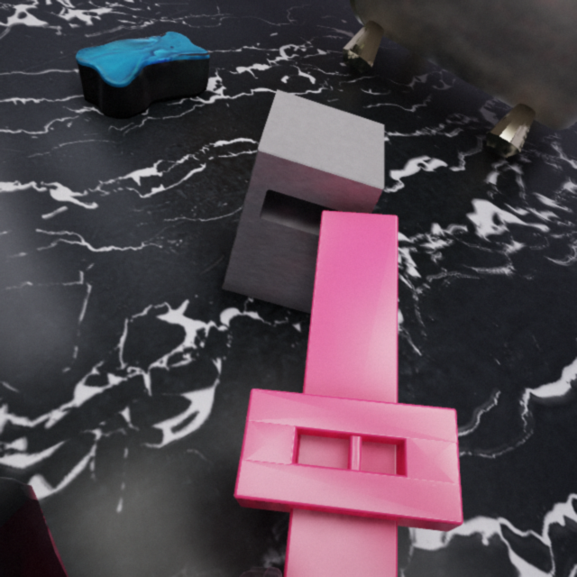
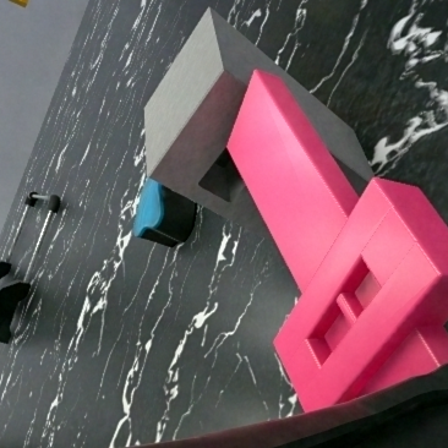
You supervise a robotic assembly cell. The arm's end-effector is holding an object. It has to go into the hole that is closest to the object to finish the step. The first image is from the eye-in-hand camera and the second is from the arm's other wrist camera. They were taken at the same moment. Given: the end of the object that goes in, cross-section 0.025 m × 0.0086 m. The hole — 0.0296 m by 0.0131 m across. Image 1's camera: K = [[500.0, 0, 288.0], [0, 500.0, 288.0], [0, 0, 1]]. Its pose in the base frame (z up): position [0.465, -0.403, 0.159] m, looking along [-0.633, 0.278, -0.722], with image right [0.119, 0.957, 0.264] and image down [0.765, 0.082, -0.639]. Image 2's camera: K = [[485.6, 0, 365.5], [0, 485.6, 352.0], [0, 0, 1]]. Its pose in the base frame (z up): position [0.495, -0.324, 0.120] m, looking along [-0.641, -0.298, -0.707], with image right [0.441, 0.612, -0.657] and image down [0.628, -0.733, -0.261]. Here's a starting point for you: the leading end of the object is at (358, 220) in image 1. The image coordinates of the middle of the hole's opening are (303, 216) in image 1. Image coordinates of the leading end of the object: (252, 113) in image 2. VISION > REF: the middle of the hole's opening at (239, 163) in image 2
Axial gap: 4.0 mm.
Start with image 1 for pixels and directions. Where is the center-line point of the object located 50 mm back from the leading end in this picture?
(351, 356)

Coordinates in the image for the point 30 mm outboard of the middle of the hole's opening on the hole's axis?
(293, 276)

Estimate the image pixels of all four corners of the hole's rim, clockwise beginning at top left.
(267, 188), (350, 214), (337, 241), (258, 217)

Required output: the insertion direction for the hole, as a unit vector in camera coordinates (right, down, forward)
[0.13, -0.72, 0.68]

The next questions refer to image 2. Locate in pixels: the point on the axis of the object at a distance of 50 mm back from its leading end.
(319, 228)

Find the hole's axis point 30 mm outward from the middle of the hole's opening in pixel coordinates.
(252, 222)

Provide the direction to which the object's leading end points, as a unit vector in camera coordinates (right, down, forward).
[-0.44, -0.79, 0.43]

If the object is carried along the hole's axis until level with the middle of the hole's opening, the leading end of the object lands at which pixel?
(250, 106)

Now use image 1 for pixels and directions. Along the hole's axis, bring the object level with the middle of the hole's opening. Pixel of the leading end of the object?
(359, 213)

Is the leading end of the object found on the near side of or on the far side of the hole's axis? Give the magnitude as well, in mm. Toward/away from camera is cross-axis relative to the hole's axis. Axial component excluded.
Near side, 4 mm

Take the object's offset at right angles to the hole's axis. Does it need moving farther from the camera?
Yes.

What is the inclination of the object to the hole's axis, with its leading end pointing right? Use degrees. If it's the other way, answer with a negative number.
-1

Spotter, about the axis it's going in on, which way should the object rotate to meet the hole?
Clockwise

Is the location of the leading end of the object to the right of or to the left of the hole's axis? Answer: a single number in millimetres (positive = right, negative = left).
19

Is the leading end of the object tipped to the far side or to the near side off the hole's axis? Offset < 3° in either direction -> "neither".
Near side

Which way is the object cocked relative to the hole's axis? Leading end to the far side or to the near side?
Near side
